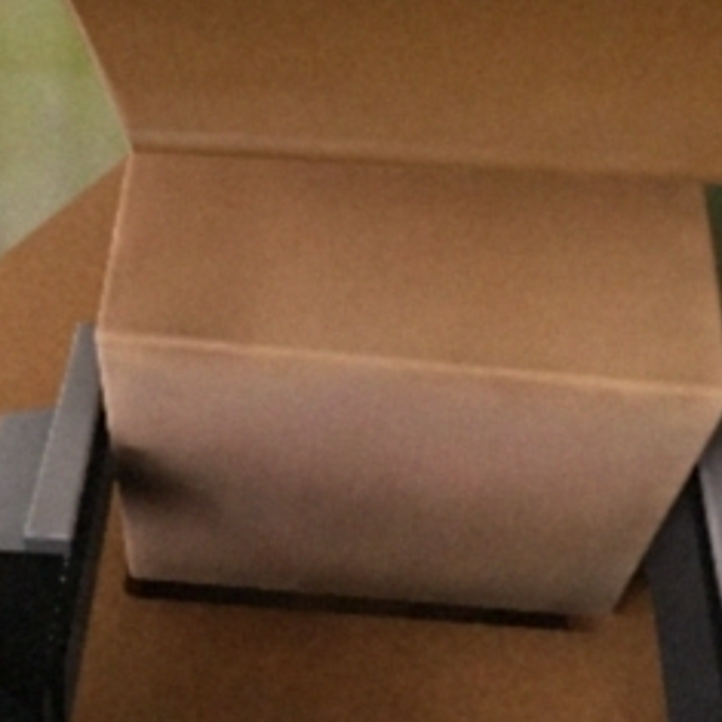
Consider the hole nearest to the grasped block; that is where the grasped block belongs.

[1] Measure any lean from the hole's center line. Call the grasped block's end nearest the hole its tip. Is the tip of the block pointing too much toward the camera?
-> No
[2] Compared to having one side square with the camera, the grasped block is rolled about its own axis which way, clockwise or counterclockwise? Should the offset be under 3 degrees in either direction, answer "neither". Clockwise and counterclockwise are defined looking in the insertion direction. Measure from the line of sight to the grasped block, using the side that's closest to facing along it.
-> counterclockwise
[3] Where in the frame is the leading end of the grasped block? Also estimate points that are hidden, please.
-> (380, 375)
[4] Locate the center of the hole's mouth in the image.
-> (373, 417)
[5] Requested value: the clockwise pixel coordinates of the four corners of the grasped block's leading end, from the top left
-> (189, 172), (582, 204), (610, 619), (127, 590)
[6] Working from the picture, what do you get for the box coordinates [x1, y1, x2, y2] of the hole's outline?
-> [120, 247, 615, 633]
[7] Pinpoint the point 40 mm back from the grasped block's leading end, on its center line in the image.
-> (415, 208)
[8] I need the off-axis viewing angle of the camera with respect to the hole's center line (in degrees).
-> 41 degrees
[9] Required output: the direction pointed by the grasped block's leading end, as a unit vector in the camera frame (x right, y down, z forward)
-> [-0.11, 0.63, 0.77]
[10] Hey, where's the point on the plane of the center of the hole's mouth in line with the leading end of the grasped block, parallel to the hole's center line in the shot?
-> (374, 418)
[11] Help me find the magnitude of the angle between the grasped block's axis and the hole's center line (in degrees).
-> 15 degrees
